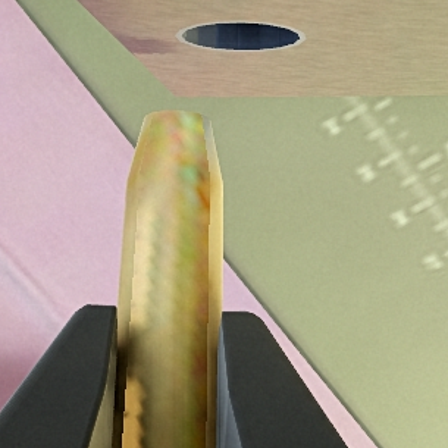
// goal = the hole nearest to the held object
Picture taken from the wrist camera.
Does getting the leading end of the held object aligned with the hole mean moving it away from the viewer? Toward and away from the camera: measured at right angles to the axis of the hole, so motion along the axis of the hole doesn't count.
no

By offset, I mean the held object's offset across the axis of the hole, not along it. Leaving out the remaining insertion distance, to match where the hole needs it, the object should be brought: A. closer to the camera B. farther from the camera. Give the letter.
A

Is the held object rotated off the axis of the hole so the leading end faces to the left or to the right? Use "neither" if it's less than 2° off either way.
neither

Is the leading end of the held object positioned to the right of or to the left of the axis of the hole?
left

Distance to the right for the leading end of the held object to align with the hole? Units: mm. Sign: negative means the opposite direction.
5.5

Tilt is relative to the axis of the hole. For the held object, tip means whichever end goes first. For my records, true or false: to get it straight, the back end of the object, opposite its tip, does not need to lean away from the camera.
False

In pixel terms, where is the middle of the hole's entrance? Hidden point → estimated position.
[240, 36]

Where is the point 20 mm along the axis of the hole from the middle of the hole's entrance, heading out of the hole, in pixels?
[236, 267]

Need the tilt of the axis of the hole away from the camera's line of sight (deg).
77°

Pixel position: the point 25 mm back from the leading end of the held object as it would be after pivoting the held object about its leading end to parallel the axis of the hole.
[170, 396]

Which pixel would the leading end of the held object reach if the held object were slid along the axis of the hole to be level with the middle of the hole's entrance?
[179, 47]
